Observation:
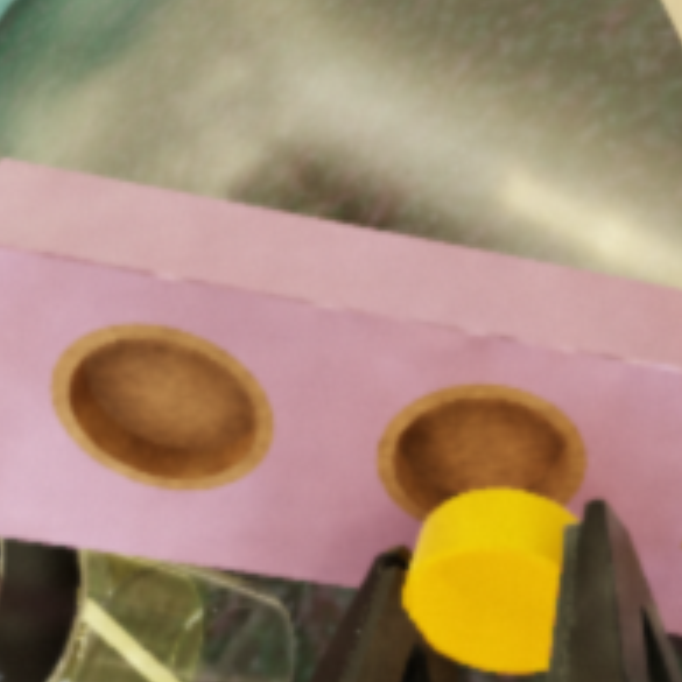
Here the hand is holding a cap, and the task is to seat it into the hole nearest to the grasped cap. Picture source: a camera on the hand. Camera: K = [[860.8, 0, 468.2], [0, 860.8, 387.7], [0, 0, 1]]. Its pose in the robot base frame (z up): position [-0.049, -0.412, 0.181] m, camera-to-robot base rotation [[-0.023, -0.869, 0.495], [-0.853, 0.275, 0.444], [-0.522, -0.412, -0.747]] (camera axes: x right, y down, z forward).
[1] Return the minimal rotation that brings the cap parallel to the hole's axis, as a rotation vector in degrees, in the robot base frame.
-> [3, -6, 5]

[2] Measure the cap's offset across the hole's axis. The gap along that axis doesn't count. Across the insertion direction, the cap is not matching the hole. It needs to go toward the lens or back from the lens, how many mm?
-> Toward the lens, 2.8 mm.

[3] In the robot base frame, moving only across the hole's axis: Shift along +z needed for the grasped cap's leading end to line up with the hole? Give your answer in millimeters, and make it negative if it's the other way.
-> +4.4

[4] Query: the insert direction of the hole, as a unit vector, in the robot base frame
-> [0.93, 0.16, -0.33]

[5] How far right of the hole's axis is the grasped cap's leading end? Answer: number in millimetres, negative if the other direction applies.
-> +4.4

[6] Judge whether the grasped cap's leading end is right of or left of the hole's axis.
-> Right

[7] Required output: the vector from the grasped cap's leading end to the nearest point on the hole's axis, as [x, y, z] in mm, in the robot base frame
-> [1.2, 2.5, 4.4]

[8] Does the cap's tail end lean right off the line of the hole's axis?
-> No
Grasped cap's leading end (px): (508, 550)
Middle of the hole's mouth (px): (481, 465)
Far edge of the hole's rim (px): (482, 525)
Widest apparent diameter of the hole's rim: 177 px
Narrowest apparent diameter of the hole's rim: 128 px
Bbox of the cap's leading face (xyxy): [420, 484, 598, 609]
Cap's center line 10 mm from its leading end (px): (500, 599)
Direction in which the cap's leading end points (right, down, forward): [0.16, -0.59, 0.79]
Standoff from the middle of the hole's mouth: 16.6 mm
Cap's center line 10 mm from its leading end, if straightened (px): (509, 601)
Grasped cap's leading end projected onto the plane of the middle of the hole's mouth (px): (506, 477)
